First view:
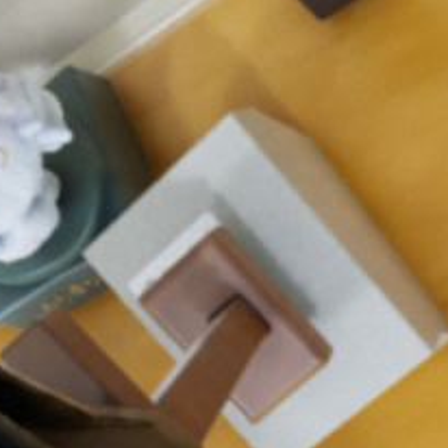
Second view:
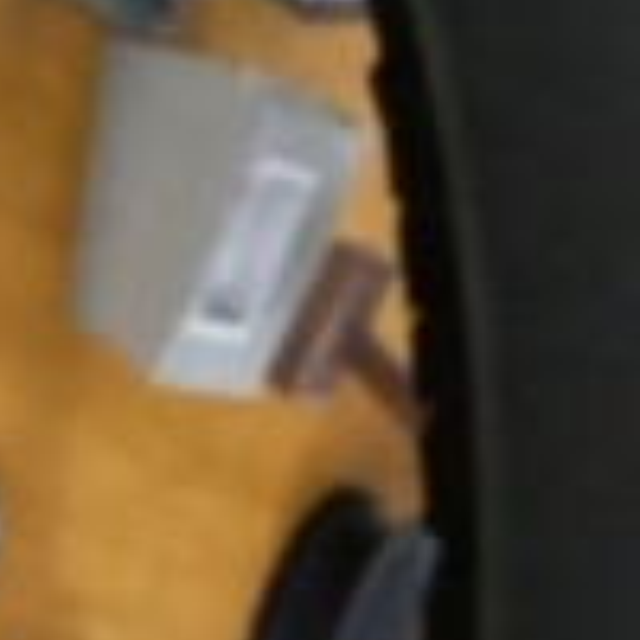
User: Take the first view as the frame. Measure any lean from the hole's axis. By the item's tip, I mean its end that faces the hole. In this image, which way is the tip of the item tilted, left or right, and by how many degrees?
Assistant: Left, 4.8 degrees

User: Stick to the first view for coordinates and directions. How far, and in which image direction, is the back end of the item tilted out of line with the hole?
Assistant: 4.8° to the right

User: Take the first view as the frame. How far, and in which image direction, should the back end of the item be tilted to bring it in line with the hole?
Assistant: 4.8° to the left

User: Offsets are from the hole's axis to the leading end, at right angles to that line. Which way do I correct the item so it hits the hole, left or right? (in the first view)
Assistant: left

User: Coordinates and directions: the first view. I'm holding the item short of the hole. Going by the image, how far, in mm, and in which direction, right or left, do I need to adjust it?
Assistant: 12.0 mm, left

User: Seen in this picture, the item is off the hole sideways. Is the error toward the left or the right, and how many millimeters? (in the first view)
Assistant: Toward the right, 12.0 mm

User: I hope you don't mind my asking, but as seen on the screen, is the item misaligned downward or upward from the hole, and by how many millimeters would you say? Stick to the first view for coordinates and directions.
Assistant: Upward, 6.4 mm
